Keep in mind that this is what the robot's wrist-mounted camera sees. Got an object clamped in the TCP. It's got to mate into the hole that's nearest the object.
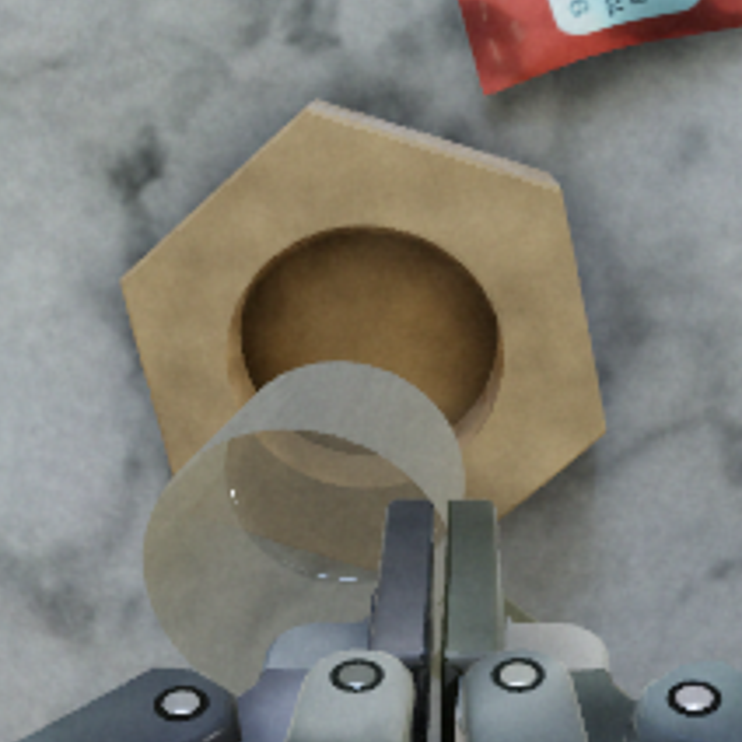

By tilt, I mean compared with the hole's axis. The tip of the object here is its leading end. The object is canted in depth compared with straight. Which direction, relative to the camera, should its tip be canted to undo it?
Toward the camera
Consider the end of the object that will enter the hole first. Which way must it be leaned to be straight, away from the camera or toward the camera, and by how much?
Toward the camera, 3°
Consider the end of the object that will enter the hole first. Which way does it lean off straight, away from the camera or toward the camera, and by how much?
Away from the camera, 3°
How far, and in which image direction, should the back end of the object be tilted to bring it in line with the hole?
5° to the right
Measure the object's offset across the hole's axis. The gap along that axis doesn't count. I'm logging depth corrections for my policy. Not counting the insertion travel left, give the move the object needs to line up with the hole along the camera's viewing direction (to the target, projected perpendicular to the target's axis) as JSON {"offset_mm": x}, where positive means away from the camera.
{"offset_mm": -21.2}
